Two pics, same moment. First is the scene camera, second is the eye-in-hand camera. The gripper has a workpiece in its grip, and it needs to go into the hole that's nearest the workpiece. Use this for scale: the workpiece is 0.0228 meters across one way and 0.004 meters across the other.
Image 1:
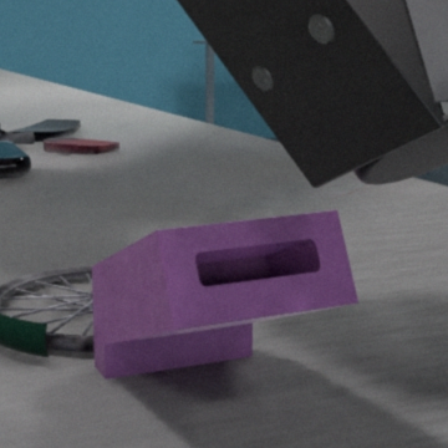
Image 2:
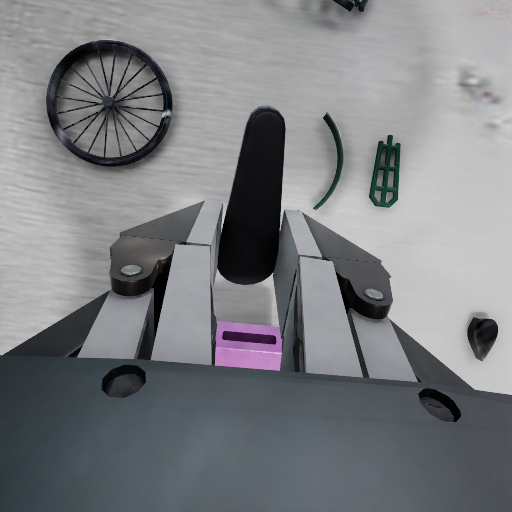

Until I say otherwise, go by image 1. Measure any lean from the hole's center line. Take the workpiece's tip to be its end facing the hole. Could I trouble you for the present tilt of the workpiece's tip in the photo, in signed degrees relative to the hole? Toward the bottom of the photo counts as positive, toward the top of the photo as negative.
+12°
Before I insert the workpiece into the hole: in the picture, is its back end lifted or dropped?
Lifted
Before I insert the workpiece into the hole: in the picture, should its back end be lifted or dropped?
Dropped
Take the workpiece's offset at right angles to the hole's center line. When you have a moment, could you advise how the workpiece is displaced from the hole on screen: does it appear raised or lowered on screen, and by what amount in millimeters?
Raised, 6 mm
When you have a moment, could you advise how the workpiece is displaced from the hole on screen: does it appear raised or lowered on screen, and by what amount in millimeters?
Raised, 6 mm
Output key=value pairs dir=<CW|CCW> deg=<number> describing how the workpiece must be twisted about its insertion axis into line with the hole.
dir=CW deg=6
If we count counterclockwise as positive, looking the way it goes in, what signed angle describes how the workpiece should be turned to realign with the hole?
-6°
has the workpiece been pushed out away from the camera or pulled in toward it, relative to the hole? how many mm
pushed out away from the camera, 7 mm
